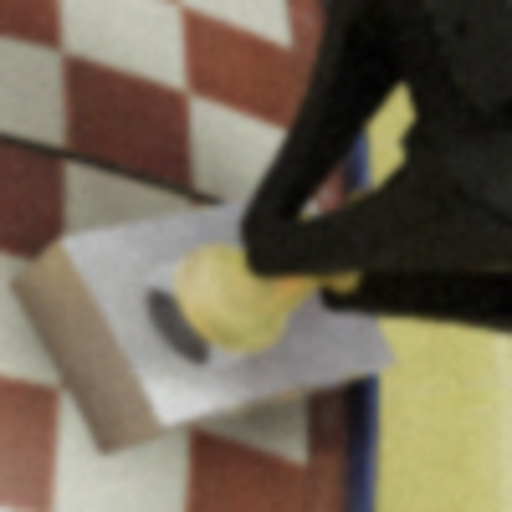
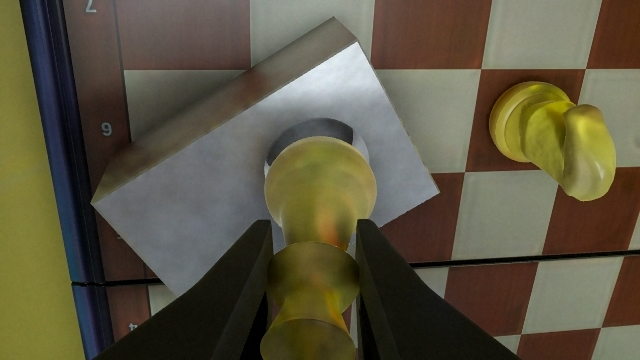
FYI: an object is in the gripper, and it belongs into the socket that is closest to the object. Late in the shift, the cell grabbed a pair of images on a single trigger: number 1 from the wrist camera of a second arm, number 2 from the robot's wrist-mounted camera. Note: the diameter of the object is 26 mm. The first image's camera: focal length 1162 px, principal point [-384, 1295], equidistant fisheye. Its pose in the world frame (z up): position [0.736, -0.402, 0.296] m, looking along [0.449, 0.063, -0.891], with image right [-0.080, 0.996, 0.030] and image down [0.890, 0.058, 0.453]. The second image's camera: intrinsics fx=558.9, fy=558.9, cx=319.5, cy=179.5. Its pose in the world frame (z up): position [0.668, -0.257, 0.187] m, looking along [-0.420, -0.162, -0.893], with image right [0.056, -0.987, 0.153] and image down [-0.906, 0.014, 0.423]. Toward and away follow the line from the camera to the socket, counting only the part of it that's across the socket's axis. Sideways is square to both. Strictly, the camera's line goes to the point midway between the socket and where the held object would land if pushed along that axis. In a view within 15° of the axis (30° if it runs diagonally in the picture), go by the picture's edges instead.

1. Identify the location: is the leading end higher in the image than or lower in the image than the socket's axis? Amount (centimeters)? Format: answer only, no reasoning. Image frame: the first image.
Lower, 0.04 cm
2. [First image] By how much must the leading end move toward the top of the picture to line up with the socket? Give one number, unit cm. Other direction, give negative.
0.04
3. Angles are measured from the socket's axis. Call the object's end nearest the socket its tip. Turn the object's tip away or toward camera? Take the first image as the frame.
away
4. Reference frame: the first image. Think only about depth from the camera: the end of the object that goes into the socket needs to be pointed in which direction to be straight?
Away from the camera
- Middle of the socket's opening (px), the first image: [199, 313]
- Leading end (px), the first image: [217, 306]
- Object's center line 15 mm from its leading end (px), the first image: [262, 282]
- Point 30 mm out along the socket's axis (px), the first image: [269, 275]
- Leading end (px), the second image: [321, 179]
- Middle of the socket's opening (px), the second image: [317, 168]
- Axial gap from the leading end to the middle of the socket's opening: 0.76 cm
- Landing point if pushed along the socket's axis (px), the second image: [316, 166]
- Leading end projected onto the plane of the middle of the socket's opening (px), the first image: [200, 315]
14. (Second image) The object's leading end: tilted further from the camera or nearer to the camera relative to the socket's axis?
Nearer
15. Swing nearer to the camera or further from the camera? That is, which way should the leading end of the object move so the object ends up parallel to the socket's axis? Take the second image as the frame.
Further
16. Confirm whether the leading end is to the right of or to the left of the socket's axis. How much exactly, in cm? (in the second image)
Left, 0.01 cm
